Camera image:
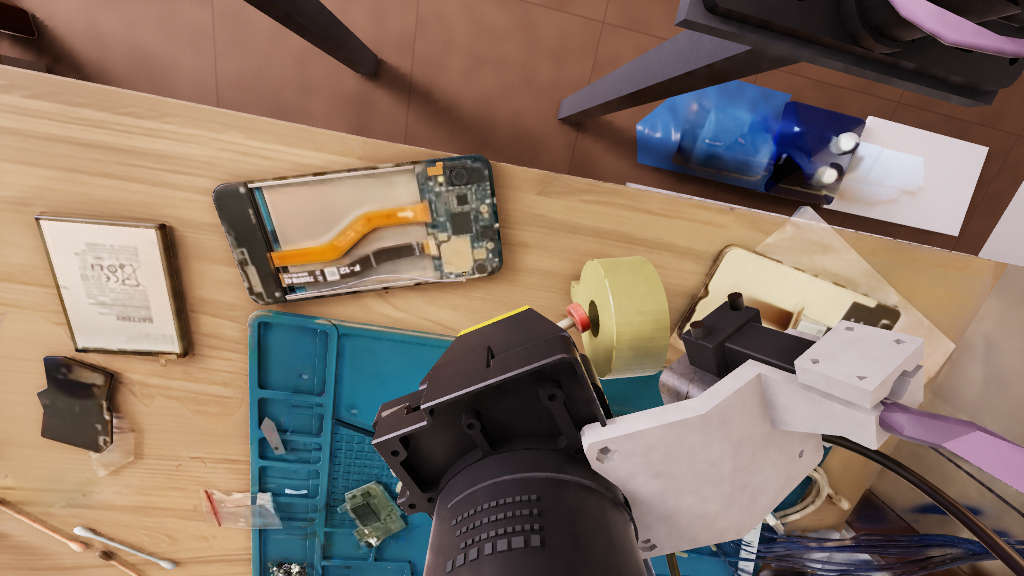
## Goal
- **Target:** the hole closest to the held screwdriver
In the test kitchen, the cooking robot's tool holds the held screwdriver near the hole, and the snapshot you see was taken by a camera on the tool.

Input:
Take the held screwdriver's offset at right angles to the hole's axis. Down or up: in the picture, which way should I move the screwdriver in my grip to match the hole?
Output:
down
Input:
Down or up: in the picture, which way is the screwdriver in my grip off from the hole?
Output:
up
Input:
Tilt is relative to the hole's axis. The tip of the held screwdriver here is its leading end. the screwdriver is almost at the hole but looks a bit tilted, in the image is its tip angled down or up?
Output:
its tip is angled up.
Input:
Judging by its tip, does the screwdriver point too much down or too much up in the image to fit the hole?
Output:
up
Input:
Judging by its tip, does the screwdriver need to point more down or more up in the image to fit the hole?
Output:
down
